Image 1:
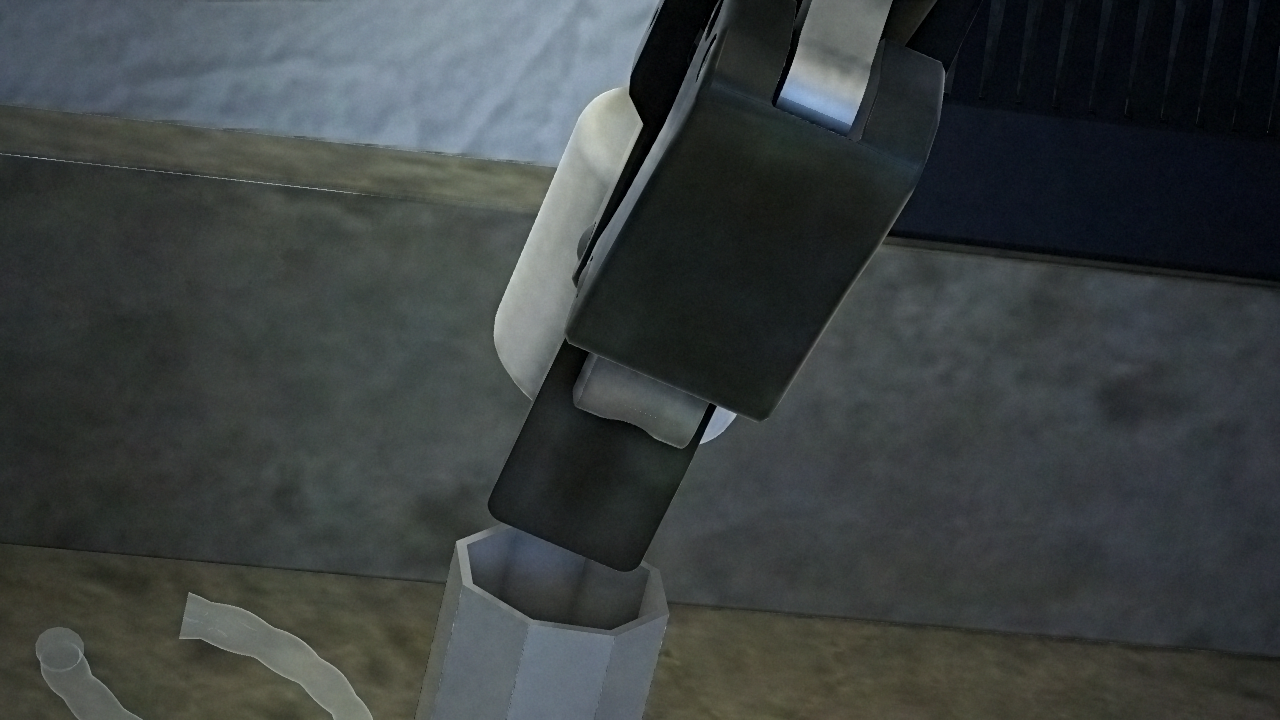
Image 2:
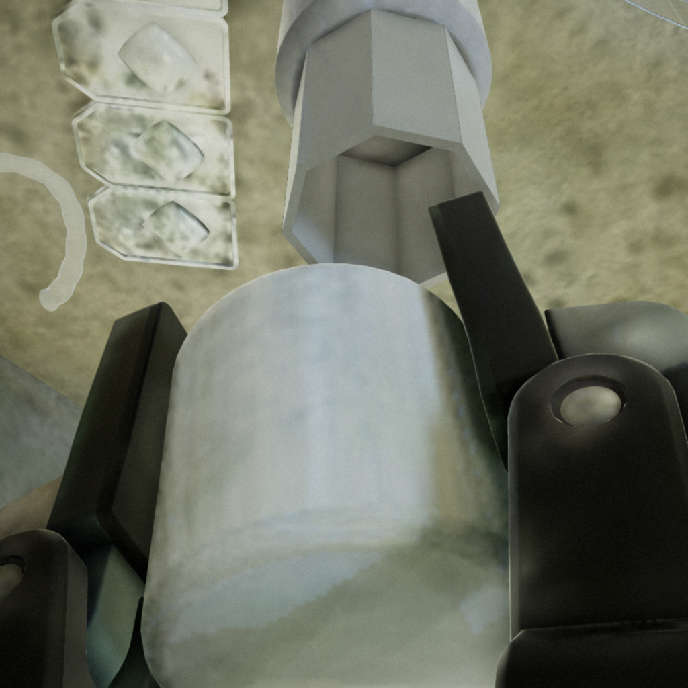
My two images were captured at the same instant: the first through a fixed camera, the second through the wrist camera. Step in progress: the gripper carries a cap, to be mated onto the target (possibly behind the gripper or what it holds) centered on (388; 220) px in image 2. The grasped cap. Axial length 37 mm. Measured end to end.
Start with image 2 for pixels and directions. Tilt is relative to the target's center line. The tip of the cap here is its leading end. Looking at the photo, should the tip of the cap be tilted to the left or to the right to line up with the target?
To the right.

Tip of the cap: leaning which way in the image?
Left

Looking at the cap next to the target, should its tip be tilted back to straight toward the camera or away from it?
Its tip should be tilted back toward the camera.

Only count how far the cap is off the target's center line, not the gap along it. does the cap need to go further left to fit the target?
no

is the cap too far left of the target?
yes

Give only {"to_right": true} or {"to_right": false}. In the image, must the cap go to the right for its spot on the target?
{"to_right": true}

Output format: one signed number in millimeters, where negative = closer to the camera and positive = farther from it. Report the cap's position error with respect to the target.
2.6

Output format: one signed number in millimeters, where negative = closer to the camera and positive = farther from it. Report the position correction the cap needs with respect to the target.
-2.6

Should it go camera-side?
Yes.
